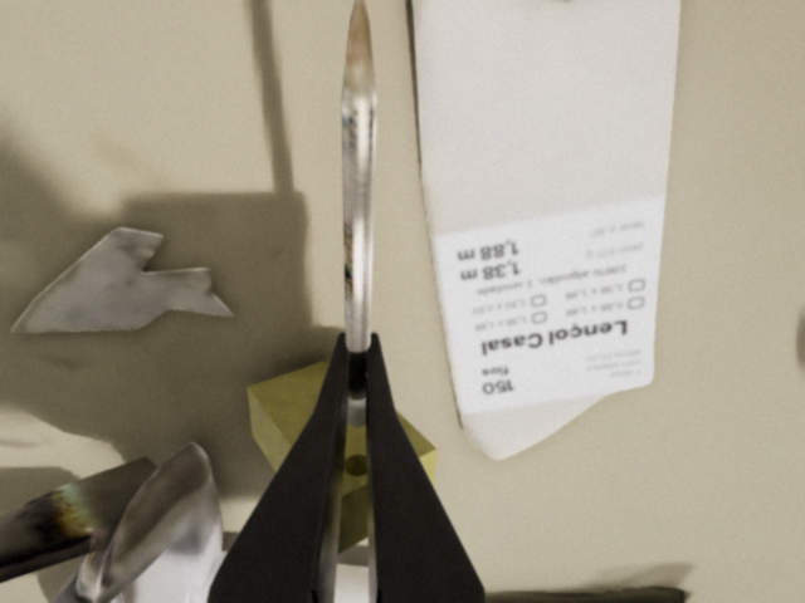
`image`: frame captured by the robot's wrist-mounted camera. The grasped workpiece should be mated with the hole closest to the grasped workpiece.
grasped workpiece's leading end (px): (357, 418)
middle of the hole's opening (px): (357, 465)
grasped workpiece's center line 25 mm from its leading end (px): (357, 369)
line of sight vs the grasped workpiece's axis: 36°
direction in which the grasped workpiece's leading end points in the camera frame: [-0.06, 0.74, 0.67]
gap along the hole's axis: 22 mm
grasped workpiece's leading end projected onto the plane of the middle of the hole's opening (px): (356, 466)
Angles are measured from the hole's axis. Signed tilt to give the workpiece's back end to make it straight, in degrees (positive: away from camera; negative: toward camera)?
+13°
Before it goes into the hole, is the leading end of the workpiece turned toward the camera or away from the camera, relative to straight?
away
